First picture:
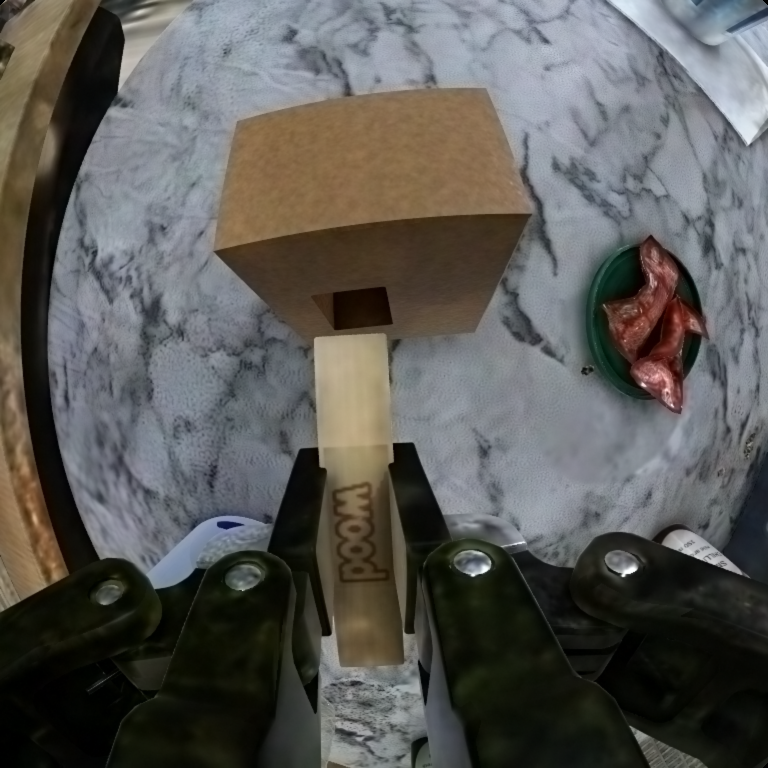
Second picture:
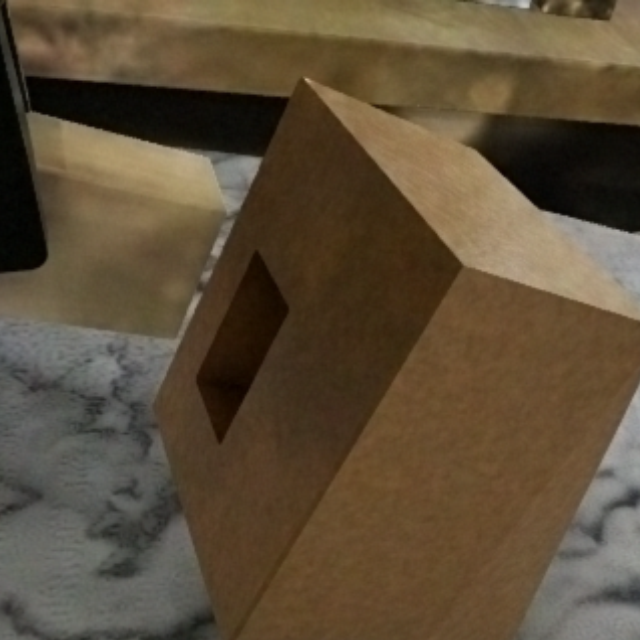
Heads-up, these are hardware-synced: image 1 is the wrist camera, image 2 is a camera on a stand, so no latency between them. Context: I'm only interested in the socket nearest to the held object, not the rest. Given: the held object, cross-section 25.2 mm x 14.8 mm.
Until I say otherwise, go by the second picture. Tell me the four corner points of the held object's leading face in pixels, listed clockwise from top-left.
[210, 156], [229, 211], [176, 342], [163, 284]
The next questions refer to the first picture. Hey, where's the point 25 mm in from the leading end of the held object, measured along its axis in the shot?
[358, 454]
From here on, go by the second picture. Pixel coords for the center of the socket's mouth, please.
[238, 347]
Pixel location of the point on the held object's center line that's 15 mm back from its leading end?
[95, 231]
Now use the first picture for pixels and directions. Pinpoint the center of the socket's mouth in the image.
[356, 311]
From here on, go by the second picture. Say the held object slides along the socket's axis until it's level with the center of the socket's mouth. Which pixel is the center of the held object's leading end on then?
[277, 273]
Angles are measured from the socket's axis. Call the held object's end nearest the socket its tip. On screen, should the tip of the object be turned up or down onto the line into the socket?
down
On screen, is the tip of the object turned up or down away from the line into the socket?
up
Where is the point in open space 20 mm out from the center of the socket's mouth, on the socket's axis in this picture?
[127, 325]
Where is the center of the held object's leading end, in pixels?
[193, 251]
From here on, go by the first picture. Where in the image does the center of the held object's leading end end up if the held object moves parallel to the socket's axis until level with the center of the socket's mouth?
[349, 288]
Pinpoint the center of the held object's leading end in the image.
[352, 346]
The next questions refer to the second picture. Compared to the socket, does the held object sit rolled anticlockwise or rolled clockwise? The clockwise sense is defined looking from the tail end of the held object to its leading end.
clockwise
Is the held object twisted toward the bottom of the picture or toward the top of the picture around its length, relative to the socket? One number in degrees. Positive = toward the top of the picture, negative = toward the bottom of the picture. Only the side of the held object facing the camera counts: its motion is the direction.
-7
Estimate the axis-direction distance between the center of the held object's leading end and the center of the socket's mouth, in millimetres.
15.0
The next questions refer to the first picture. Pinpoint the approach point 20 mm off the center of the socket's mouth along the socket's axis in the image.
[360, 379]
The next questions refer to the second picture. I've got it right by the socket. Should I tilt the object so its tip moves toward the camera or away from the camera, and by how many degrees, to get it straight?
Tip away from the camera, 3°
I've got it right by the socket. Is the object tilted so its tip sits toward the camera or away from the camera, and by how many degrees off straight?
Tip toward the camera, 3°
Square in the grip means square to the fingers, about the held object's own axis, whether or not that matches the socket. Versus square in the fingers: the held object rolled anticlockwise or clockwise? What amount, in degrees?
2 degrees anticlockwise
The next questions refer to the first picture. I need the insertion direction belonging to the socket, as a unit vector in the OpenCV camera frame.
[-0.08, -0.98, 0.17]
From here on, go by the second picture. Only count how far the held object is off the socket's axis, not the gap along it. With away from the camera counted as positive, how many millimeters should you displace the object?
8.5 mm
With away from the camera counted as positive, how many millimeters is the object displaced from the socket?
-8.5 mm
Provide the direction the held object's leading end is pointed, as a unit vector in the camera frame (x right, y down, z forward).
[0.85, 0.11, 0.52]
